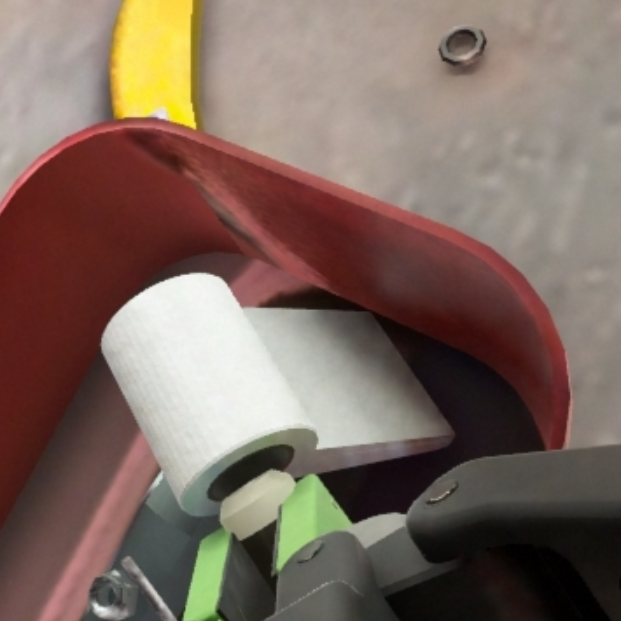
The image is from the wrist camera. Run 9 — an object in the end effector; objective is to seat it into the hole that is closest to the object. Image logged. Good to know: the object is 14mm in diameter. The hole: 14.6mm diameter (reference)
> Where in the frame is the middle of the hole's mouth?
[251, 473]
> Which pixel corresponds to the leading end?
[247, 485]
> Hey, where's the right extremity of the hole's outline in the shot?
[288, 452]
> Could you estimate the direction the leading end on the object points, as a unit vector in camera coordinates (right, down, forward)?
[-0.54, -0.83, 0.13]
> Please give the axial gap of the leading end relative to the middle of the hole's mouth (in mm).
2
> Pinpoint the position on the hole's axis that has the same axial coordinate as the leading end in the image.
[257, 485]
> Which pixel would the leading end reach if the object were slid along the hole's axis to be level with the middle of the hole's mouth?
[240, 473]
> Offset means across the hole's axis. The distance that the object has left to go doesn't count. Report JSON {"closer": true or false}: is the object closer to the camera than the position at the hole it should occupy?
{"closer": true}
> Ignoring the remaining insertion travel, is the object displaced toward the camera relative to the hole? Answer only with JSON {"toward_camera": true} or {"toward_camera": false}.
{"toward_camera": true}
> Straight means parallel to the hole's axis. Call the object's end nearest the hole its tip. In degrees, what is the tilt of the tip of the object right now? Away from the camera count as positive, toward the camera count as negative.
-23°
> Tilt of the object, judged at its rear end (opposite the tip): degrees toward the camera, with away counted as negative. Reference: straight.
-23°
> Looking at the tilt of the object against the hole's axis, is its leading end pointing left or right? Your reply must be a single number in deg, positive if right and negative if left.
-4
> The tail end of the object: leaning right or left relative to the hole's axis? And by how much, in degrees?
4° right
